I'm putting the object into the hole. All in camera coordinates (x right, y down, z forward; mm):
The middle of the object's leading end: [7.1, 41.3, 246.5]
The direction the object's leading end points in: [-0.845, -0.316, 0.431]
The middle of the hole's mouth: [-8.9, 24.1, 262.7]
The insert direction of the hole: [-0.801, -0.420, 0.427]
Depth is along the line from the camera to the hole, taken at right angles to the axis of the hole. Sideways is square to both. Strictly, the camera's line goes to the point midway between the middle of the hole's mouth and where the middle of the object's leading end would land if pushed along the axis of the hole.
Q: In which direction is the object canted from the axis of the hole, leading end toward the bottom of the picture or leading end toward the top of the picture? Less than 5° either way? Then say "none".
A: down
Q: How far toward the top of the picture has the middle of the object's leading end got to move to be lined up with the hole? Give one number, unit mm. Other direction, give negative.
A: 8.4
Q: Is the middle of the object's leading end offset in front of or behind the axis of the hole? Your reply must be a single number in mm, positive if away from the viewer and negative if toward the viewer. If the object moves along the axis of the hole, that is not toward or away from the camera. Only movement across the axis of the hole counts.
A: -4.2
